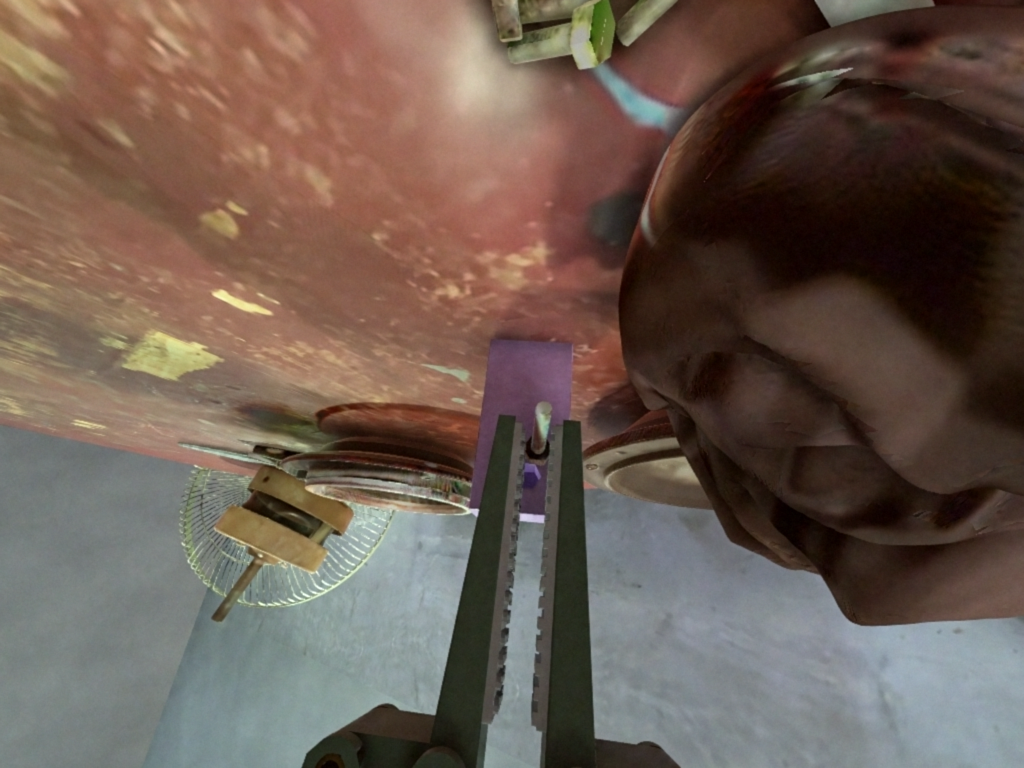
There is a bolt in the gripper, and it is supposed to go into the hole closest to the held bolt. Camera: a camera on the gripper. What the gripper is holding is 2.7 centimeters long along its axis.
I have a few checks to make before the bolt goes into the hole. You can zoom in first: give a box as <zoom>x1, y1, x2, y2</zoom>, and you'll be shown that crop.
<zoom>500, 380, 620, 500</zoom>
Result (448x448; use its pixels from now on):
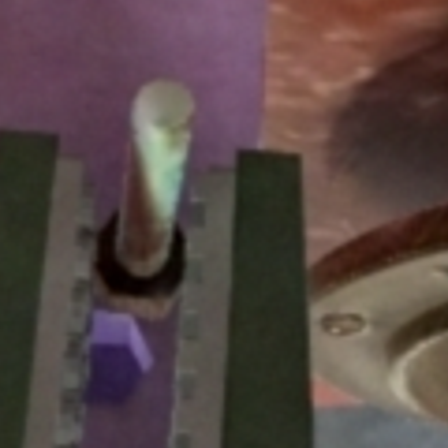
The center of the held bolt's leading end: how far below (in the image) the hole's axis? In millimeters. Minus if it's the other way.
-1.5
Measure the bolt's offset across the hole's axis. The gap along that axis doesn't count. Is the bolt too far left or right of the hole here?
right
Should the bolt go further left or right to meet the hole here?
left
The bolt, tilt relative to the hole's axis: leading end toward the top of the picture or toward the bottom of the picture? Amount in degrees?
10° down
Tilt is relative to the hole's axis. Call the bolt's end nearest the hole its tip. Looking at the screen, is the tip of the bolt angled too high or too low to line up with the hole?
Too low
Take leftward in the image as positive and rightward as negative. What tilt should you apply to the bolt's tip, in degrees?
-3°
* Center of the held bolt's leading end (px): [138, 273]
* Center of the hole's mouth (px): [99, 356]
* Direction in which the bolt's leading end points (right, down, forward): [0.01, 0.57, 0.82]
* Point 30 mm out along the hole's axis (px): [89, 278]
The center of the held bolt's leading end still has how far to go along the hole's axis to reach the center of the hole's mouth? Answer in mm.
Can't tell exactly when looking along the axis: probably 15 to 32 mm. A look from the side would settle it.
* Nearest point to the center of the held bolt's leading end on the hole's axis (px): [90, 291]
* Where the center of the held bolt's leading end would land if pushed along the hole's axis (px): [140, 341]
